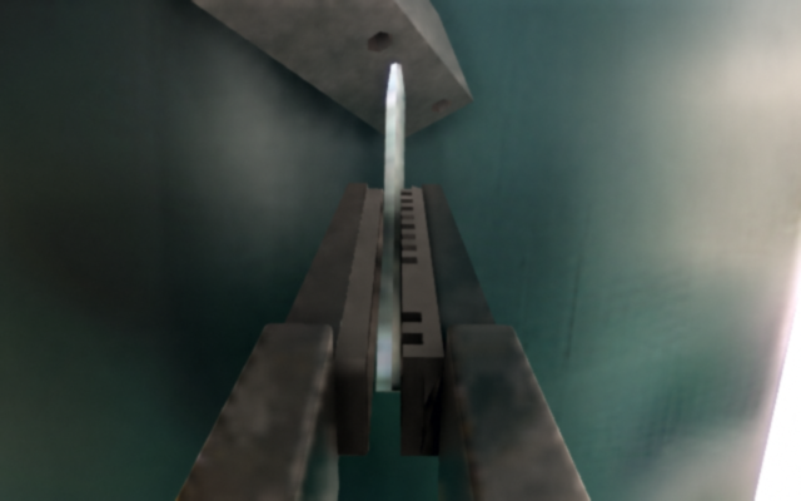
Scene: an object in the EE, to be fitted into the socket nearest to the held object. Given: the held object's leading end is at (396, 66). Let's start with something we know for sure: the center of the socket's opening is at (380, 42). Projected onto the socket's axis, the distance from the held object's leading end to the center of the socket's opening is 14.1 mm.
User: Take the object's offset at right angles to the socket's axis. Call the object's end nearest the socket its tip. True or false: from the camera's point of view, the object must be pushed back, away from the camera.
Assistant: True
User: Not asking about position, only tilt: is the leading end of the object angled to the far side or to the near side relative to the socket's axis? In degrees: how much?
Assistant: 6° to the far side
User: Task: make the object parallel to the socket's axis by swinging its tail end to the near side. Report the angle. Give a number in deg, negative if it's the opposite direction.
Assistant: -6
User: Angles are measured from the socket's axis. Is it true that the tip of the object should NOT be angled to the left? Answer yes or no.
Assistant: no
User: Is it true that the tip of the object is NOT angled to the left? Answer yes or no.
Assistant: yes
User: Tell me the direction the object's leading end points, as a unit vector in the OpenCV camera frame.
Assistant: [0.01, -0.95, 0.30]
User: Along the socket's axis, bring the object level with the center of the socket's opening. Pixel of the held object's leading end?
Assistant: (376, 13)
